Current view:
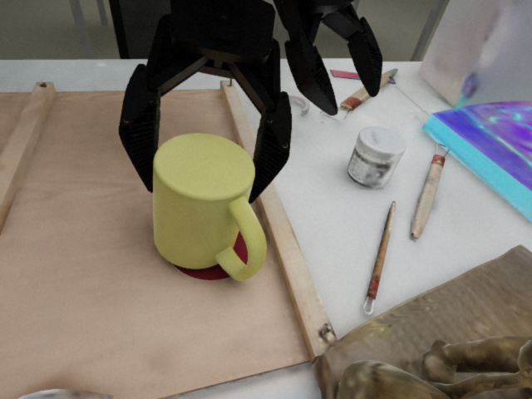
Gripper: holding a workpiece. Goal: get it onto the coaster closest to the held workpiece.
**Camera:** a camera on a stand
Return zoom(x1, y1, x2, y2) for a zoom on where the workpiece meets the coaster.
zoom(30, 90, 290, 350)
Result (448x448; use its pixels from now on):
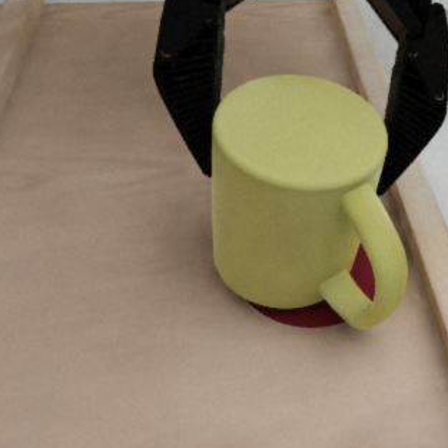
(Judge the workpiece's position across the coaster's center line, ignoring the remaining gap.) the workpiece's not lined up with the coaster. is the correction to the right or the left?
to the right
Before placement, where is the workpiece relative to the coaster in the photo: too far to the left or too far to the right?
It's too far to the left.
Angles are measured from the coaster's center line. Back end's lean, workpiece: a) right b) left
a
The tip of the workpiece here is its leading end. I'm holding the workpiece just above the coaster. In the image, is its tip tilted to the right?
No
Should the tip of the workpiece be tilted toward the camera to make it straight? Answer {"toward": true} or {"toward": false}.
{"toward": true}
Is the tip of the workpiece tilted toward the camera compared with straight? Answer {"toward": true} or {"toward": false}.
{"toward": false}
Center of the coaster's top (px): [315, 258]
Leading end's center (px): [285, 249]
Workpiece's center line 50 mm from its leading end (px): [293, 190]
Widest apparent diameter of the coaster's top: 160 px
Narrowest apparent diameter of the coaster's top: 125 px
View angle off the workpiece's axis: 37.6°
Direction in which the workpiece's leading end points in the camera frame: [-0.23, 0.68, 0.69]
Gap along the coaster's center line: 7 mm
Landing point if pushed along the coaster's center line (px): [286, 257]
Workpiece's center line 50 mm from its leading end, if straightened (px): [281, 187]
